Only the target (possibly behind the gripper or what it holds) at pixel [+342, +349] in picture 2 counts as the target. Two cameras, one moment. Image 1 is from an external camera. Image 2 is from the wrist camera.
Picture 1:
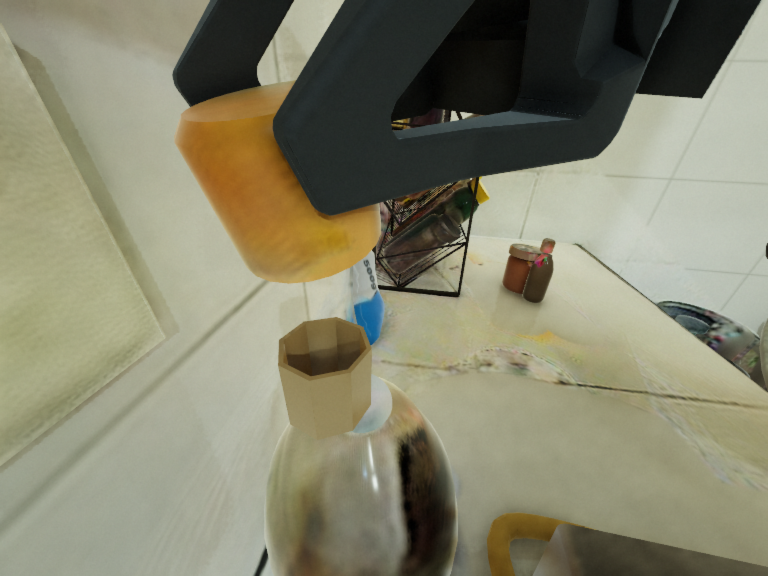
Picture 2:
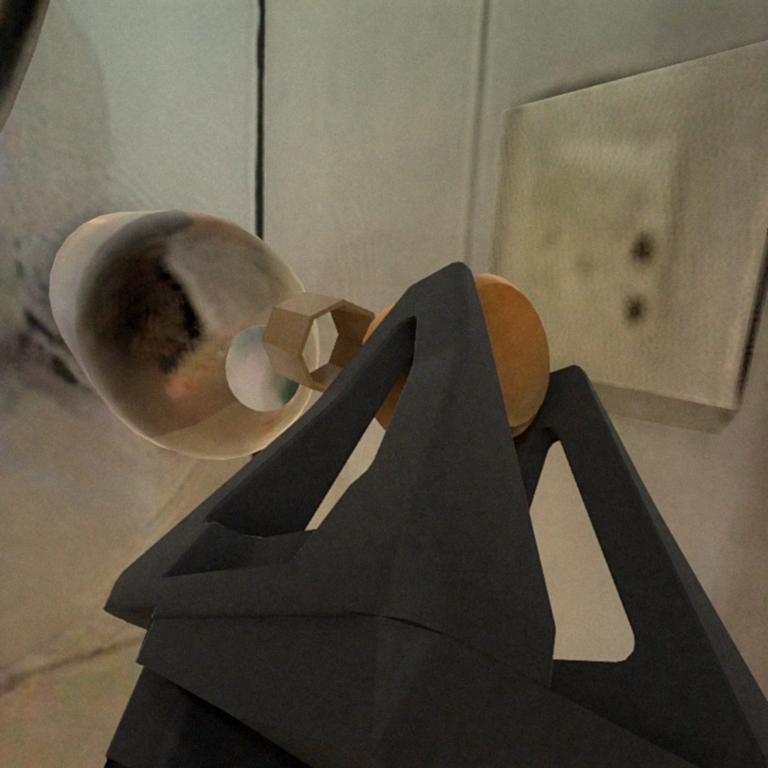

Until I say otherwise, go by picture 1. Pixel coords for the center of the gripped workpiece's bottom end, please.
(313, 235)
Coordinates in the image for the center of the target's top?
(324, 344)
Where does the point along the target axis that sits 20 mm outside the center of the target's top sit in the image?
(319, 286)
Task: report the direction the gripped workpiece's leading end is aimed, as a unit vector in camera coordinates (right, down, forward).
[0.11, 0.71, 0.70]
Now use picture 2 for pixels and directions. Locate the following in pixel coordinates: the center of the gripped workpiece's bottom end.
(415, 372)
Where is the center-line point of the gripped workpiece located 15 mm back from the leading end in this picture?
(462, 366)
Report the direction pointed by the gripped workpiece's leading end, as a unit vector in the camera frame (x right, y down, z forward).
[-0.63, 0.08, 0.78]
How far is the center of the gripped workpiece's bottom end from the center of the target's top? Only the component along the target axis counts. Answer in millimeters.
34.4 mm
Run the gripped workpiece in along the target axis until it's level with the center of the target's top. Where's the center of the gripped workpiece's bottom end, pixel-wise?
(343, 349)
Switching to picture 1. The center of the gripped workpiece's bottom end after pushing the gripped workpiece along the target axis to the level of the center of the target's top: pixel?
(323, 344)
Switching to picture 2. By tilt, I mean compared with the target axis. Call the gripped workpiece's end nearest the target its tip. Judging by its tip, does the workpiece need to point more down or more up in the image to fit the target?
up
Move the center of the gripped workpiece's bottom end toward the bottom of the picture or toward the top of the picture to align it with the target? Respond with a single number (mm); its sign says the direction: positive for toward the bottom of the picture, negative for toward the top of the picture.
0.2
